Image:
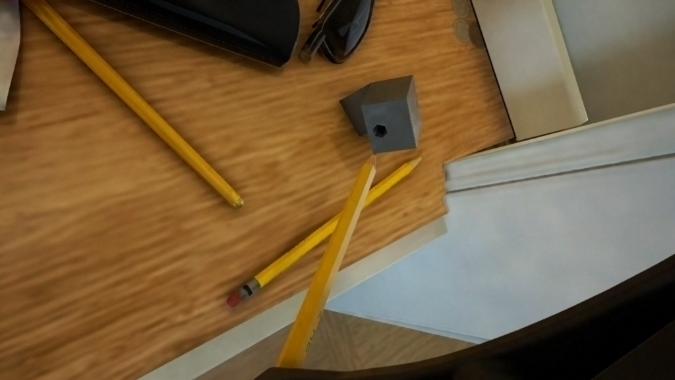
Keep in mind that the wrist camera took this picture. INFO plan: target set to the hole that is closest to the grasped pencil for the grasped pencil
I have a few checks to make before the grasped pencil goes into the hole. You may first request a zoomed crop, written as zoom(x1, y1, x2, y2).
zoom(330, 100, 430, 200)
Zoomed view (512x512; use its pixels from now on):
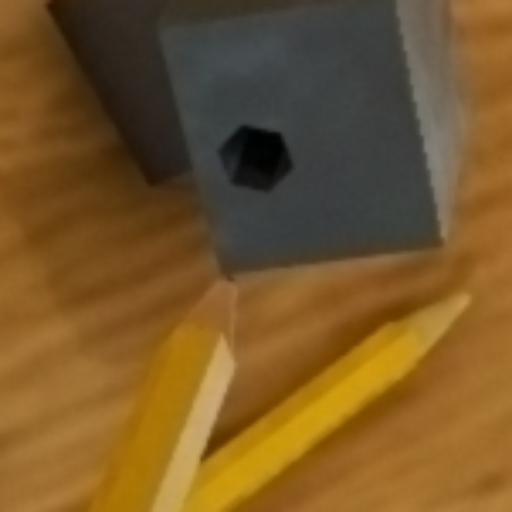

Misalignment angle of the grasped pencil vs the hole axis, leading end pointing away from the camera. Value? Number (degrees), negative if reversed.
-2

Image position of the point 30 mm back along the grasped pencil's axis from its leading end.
[160, 447]

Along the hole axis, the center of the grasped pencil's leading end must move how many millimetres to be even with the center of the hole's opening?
25.9 mm

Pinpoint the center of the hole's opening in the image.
[255, 158]

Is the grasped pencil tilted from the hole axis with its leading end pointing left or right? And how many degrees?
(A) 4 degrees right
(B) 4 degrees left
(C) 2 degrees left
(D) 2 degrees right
D

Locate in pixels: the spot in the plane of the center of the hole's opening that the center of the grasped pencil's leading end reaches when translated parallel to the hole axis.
[268, 162]

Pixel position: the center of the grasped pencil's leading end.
[229, 278]

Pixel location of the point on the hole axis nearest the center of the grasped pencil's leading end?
[215, 274]

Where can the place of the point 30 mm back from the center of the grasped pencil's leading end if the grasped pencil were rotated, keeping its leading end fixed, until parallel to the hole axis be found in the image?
[173, 441]

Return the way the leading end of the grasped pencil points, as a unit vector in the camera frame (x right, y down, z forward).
[0.28, -0.58, 0.77]

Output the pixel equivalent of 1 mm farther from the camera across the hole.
8.0

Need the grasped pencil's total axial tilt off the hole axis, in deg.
3 degrees
